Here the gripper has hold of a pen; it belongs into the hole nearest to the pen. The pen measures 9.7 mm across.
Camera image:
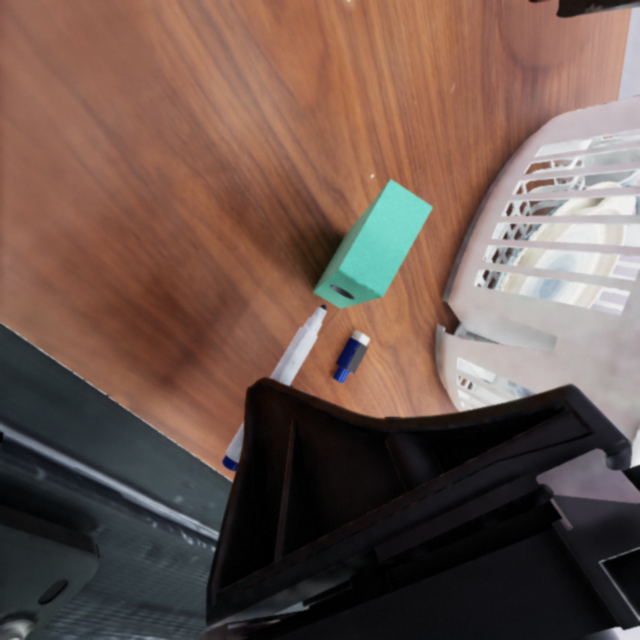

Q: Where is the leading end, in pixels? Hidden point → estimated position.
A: (324, 305)

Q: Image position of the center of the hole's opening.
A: (342, 292)

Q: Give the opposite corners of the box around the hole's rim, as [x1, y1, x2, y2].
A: [331, 285, 353, 298]

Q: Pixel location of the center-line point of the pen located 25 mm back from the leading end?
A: (298, 349)

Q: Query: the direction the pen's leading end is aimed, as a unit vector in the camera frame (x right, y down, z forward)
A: [0.50, -0.85, 0.16]

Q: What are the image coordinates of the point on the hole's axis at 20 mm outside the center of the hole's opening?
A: (322, 326)

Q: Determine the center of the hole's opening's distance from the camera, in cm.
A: 16.5 cm

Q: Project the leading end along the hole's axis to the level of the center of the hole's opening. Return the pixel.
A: (335, 286)

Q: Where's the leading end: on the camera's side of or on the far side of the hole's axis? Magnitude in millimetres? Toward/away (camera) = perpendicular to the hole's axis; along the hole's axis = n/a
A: Unclear from this view: somewhere between 9.0 mm to the camera's side and 2.0 mm to the far side. I'd look again from closer, or from another side.

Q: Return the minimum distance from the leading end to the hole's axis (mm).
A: 6.3
